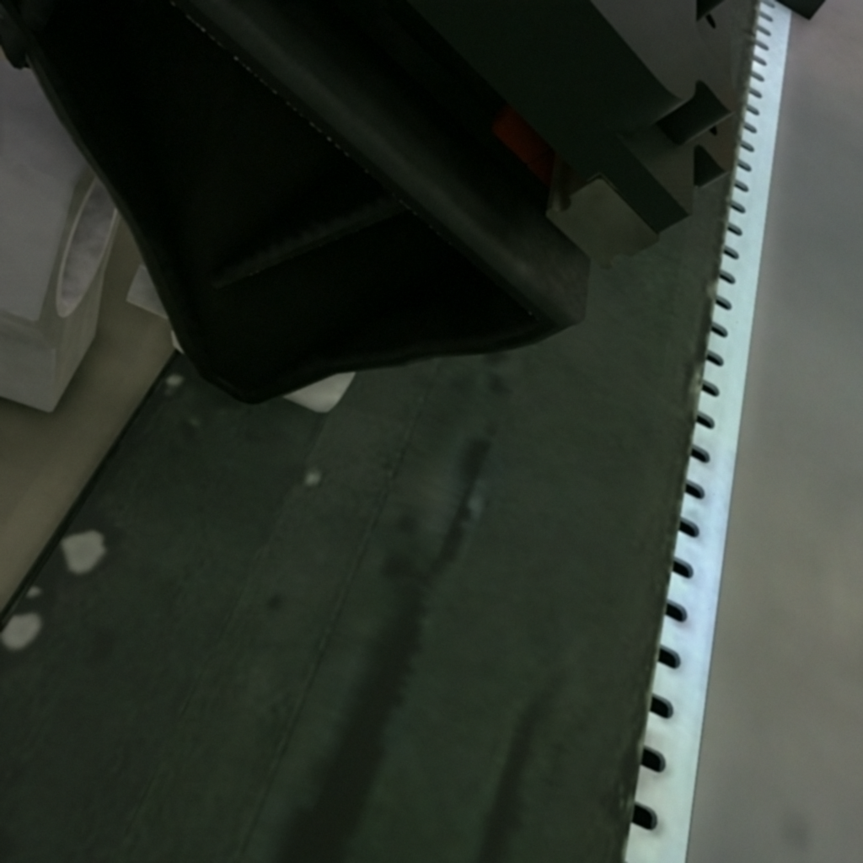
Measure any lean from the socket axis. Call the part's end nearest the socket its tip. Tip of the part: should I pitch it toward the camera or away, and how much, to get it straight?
Away, 5°
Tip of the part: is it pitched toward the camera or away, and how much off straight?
Toward, 5°
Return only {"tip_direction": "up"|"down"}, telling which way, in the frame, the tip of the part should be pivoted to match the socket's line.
{"tip_direction": "down"}
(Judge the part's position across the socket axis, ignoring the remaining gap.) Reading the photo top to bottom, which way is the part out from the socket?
Toward the bottom
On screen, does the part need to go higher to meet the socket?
Yes
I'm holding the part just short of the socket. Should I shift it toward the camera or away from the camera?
I should shift it toward the camera.
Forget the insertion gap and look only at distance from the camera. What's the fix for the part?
Move it toward the camera.
